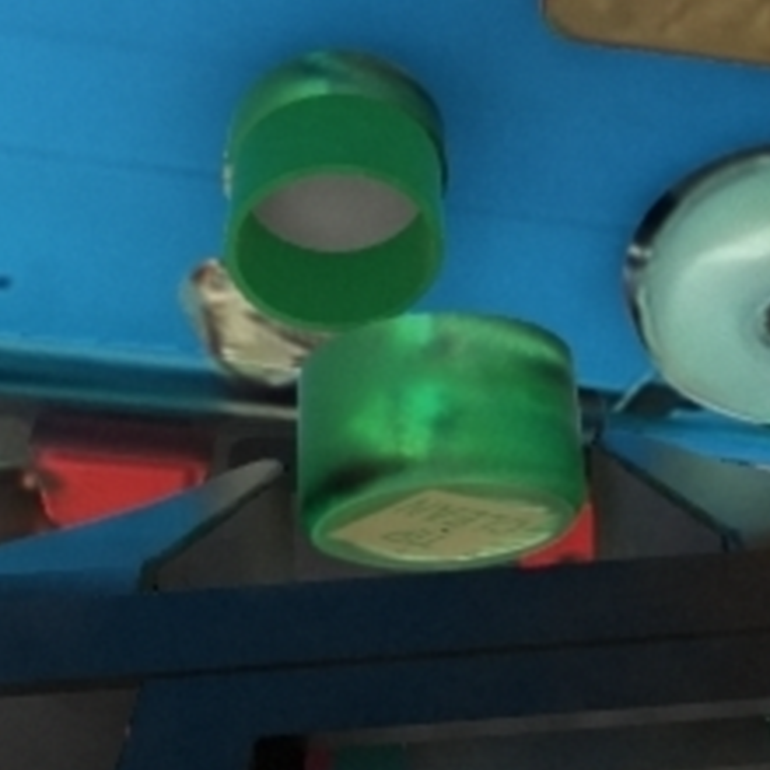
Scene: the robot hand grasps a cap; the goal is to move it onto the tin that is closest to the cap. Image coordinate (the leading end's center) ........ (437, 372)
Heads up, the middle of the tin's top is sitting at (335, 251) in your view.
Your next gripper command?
Swing the cap's back end 21° closer to the camera, pivoting on its leading end. Shift the cap 11.4 mm left and 0.6 mm farther from the camera. Then guide it straight on.
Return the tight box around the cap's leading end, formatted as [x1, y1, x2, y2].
[299, 312, 573, 426]
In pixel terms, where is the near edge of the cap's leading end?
(440, 312)
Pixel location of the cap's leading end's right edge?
(573, 365)
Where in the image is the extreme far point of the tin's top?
(337, 333)
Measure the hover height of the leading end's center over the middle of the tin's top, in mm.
20.9 mm
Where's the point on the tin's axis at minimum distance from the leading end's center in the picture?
(332, 381)
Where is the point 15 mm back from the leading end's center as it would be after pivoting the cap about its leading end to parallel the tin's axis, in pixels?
(443, 482)
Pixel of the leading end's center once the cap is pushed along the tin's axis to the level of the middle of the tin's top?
(430, 244)
